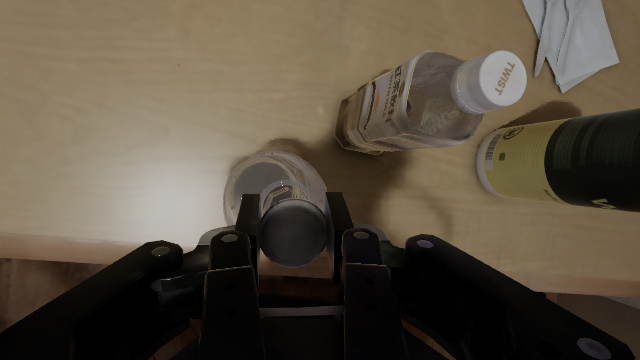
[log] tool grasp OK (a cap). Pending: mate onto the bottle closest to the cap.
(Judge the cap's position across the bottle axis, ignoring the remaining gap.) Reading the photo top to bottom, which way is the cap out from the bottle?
Toward the bottom
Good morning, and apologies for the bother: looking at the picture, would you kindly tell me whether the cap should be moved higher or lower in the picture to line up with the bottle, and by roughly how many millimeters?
Higher, by 4.7 mm
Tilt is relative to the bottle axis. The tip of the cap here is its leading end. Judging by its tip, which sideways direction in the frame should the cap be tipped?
Left
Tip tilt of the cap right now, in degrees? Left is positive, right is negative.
-8°
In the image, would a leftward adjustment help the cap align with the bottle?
No
